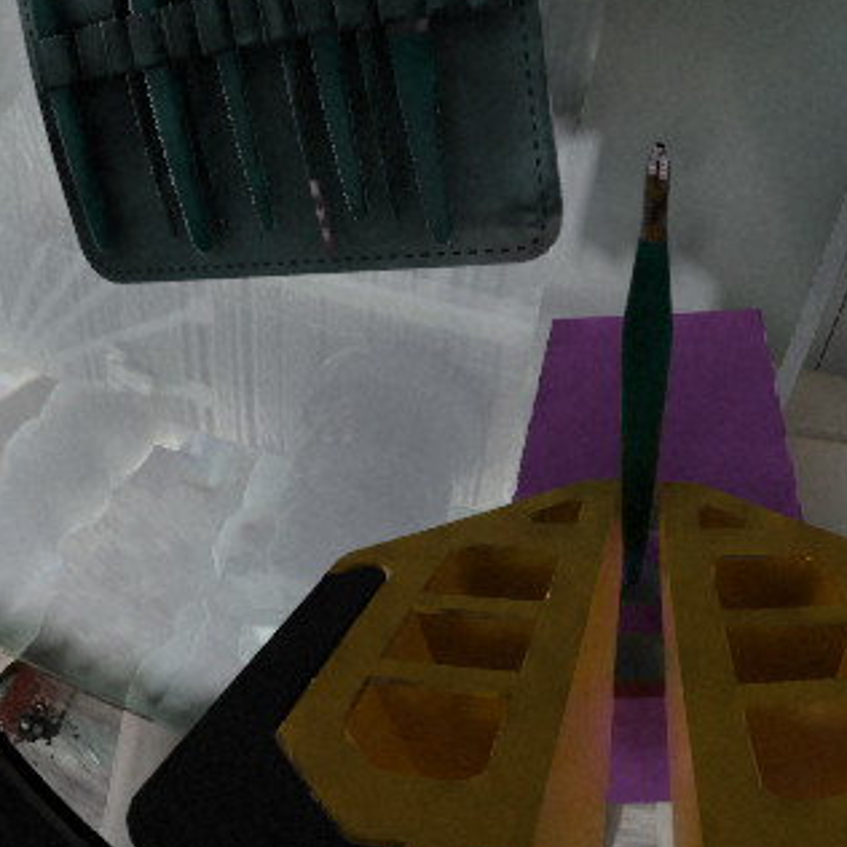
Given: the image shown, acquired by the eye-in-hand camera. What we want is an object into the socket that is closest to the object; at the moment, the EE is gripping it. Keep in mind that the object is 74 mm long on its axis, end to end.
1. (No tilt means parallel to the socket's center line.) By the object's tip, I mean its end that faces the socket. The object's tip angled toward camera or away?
away
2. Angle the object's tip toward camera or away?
toward
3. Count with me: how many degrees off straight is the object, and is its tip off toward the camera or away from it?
14 degrees, away from the camera.
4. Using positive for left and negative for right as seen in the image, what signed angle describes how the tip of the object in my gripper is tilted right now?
5°
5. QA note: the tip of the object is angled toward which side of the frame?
Left
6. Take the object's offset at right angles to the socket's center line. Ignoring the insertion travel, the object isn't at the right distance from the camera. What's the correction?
Move it farther from the camera.
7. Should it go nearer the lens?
No
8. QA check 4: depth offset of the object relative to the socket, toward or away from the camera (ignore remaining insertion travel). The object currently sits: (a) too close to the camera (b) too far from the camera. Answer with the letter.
a
